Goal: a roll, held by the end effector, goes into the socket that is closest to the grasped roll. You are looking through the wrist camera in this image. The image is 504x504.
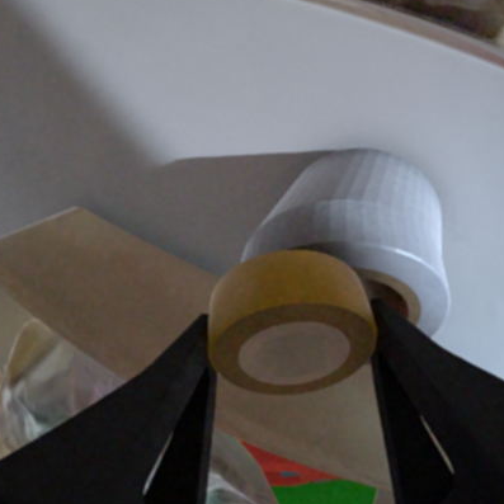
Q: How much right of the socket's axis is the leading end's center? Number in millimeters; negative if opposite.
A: -16
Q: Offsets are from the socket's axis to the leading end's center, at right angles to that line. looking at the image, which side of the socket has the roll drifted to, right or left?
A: left
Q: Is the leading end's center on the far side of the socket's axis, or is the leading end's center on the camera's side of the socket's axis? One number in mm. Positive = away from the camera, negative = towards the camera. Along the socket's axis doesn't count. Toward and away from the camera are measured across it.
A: -18
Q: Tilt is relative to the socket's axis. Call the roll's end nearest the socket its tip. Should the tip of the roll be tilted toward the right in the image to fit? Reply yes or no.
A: yes
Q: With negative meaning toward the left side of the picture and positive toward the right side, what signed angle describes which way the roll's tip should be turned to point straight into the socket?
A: +12°
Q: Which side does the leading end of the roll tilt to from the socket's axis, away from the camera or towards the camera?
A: away
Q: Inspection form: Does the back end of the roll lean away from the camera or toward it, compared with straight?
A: The back end leans 6° toward the camera.
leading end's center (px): [287, 304]
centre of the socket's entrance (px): [340, 318]
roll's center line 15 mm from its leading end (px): [293, 345]
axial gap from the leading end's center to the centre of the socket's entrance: 8 mm
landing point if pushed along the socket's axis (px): [289, 282]
